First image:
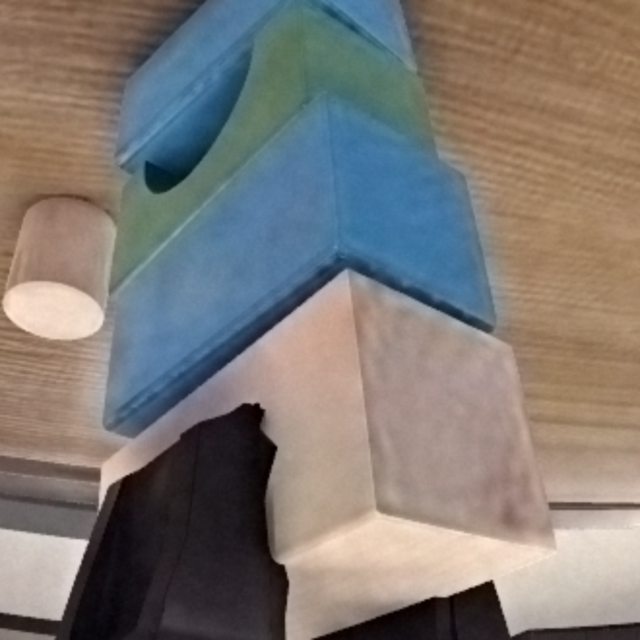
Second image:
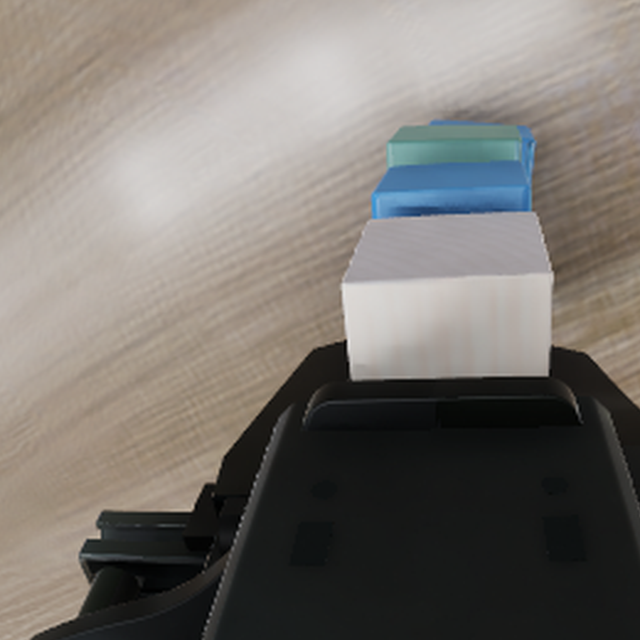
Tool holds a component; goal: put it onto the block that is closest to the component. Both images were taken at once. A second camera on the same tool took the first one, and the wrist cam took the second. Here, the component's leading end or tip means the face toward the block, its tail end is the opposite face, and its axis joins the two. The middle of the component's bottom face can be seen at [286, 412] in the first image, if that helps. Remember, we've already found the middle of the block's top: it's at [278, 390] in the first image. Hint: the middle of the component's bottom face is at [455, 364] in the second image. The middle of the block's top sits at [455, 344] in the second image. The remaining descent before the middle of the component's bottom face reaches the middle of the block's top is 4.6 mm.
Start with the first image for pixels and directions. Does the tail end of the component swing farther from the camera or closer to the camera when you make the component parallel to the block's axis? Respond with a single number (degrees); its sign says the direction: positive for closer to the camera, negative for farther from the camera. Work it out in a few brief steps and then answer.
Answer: If it were straight, the component would be seen about 63° from end-on
It's seen about 60° from end-on
Its tail end leans 63 - 60 = 3° closer to the camera, so its leading end points farther from the camera
So: -3
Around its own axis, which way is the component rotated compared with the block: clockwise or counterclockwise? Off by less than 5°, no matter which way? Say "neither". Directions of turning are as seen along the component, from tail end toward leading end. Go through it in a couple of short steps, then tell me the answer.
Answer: Across its leading end, its midline runs from [201, 382] to [360, 437]
Matched to the block, that would run from [200, 382] to [361, 437]
So it's rolled about 0°
So: neither
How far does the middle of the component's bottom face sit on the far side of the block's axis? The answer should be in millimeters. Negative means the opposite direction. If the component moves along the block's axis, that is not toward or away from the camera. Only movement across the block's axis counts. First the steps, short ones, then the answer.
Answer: The first image: leading end at [286, 412], block at [278, 390]
The second image: leading end at [455, 364], block at [455, 344]
Let g be the gap along the axis, d the offset away from the first image's camera, and s the offset to the right in the first image
s ≈ 1.2 mm
In the first image it looks 3.2 mm out along the axis: 0.88 g + 0.48 d = 3.2
In the second image it looks 3.7 mm out along the axis: 0.4 g - 0.7 d + 0.6 s = 3.7
Solving: g = 4.5 mm, d = -1.7 mm
So: -1.7
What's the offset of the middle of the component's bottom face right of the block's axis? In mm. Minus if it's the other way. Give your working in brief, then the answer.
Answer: Leading end at [286, 412], block at [278, 390]
Gap along the axis ≈ 4.6 mm
Pushed straight on, it lands at [286, 384]
Its miss has a component of 8.4 px right
Scale that way ≈ 6.74 px/mm
Offset = 8.4 / 6.74 = 1.2 mm
So: 1.2
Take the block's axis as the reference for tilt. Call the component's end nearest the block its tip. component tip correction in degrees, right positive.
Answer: 3
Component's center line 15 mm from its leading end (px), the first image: [291, 508]
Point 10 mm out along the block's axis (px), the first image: [277, 451]
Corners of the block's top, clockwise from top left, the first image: [98, 431], [340, 246], [503, 332], [240, 474]
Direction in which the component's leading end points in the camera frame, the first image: [-0.01, -0.78, 0.62]
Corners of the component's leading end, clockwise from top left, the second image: [366, 214], [536, 211], [528, 486], [390, 488]
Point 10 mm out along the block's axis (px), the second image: [455, 366]
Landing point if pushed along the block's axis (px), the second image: [455, 354]
